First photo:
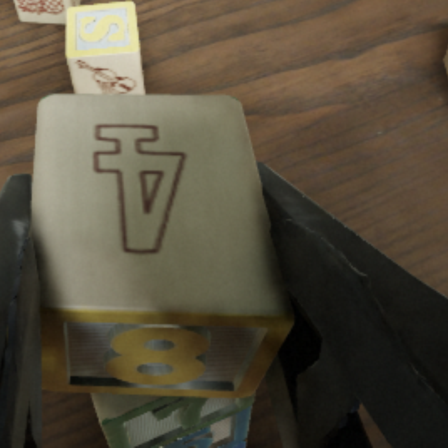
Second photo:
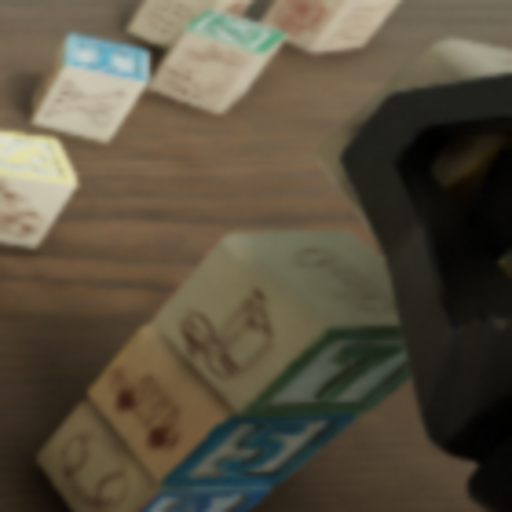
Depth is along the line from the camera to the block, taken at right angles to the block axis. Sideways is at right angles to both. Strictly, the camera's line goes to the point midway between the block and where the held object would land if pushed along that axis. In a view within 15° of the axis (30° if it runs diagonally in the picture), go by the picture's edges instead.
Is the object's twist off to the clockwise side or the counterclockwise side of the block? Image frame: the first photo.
clockwise
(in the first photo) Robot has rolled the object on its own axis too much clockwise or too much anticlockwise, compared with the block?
clockwise
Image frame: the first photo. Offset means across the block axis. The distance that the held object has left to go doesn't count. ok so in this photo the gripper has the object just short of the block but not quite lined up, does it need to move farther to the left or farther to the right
farther to the right
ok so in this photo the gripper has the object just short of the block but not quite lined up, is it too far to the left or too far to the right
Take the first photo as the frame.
too far to the left
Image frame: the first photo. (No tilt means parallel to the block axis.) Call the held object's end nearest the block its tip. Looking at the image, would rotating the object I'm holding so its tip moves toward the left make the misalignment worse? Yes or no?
Yes
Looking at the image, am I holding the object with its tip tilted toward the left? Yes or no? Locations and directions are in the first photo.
Yes
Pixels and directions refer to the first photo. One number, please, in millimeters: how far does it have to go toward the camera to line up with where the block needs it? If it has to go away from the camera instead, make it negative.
-5 mm
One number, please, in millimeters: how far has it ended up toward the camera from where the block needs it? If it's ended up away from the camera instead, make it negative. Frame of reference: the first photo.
+5 mm
